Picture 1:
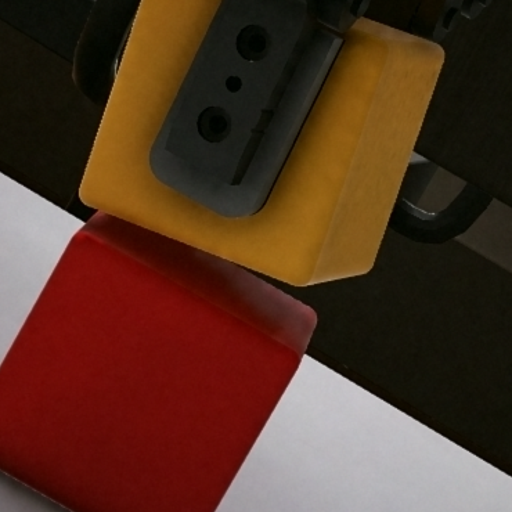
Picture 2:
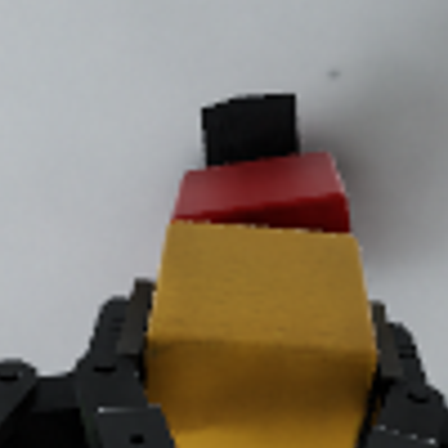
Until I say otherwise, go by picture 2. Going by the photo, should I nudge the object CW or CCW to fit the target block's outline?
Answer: Nudge it 14° CCW.

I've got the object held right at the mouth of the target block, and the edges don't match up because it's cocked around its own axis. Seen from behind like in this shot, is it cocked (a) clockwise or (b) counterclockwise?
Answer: a

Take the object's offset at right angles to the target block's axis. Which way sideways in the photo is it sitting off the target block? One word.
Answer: left

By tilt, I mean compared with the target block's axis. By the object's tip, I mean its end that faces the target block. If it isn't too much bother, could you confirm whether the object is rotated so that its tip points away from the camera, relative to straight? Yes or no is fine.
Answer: No
